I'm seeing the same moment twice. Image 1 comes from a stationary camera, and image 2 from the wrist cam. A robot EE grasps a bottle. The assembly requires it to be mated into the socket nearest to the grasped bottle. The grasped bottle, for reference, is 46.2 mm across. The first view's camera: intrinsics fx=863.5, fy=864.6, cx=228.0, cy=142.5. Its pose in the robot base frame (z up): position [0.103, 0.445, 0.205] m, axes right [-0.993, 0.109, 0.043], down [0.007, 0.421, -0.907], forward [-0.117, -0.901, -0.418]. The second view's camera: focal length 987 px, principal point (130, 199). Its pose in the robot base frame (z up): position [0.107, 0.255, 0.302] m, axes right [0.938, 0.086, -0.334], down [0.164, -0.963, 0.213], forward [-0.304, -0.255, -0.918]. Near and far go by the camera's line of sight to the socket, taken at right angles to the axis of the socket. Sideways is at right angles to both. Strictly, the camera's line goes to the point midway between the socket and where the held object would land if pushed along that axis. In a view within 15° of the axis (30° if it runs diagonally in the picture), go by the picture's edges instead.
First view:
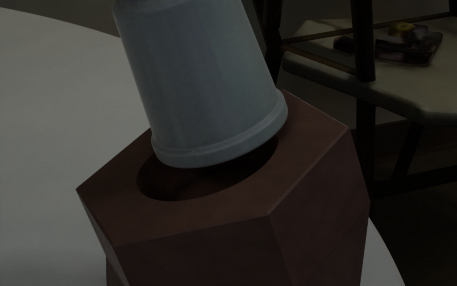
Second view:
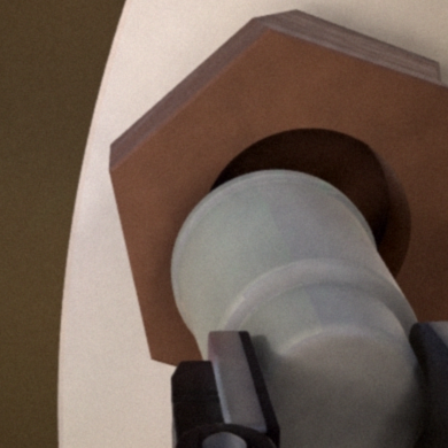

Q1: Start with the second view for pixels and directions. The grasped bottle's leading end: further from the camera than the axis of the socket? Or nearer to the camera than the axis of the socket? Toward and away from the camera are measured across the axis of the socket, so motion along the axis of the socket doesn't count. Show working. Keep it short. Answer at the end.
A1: The second view: leading end at (272, 267), socket at (305, 232)
The first view: leading end at (221, 131), socket at (206, 158)
Let g be the gap along the axis, d the offset away from the second view's camera, and s the offset to the right in the second view
s ≈ -10.4 mm
In the second view it looks 3.0 mm out along the axis: 0.34 g + 0.94 d + 0.06 s = 3.0
In the first view it looks 6.7 mm out along the axis: 0.9 g + 0.38 d - 0.22 s = 6.7
Solving: g = 3.9 mm, d = 2.5 mm
=> Further
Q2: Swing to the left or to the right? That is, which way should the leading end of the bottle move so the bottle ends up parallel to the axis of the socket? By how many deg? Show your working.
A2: Leading end at (272, 267)
50 mm back along its center line: (315, 357)
If it were straight, that would be at (313, 357)
The difference has a component of 2.0 px to the right
At about 5.61 px/mm, that's 2.0 / 5.61 = 0.4 mm
Its tail end leans asin(0.4 / 50) = 0° that way
=> 0°
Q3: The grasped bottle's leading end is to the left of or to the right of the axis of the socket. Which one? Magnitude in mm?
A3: Left, 10.4 mm
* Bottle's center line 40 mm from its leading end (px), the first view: (181, 21)
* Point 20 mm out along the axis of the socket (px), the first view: (186, 104)
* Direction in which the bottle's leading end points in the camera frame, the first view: [0.31, 0.85, 0.43]
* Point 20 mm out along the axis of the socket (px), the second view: (322, 259)
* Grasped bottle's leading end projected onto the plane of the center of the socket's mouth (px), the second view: (269, 262)
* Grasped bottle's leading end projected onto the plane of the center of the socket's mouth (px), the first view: (225, 140)
